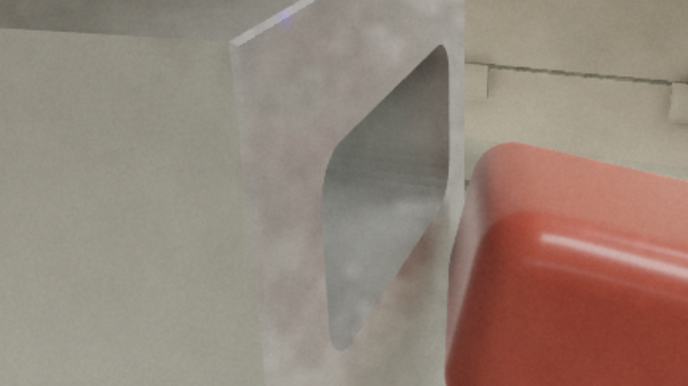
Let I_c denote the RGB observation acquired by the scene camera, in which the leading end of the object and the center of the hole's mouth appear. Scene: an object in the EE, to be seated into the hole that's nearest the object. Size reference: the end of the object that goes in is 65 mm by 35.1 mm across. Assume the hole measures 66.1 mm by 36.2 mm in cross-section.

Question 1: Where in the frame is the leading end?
(460, 254)
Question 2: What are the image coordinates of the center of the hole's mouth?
(398, 182)
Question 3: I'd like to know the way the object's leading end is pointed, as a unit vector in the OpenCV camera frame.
[-0.96, -0.23, 0.15]
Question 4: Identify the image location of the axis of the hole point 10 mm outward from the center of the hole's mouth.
(452, 189)
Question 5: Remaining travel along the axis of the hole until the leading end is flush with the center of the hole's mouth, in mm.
12.1 mm
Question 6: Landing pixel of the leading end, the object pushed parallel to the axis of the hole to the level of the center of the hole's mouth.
(395, 243)
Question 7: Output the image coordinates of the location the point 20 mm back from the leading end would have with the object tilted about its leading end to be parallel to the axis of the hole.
(578, 273)
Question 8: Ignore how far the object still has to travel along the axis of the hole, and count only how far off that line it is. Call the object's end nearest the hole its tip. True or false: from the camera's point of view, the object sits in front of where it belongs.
False
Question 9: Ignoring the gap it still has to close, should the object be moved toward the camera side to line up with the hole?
Yes
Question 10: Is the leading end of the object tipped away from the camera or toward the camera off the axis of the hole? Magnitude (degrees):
17 deg toward
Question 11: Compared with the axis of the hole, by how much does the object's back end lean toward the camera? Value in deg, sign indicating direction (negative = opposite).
-17
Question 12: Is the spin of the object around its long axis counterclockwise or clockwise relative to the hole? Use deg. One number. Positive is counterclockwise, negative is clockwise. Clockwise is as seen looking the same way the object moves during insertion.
-13
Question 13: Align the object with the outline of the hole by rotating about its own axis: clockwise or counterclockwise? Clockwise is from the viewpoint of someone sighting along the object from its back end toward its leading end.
Counterclockwise
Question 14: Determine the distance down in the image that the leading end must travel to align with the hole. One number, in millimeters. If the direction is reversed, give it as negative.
-11.2
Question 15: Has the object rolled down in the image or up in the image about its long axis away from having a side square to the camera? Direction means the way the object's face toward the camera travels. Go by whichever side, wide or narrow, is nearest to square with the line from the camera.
Down
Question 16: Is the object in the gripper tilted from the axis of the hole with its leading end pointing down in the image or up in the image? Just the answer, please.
Up
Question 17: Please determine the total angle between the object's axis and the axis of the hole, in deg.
18
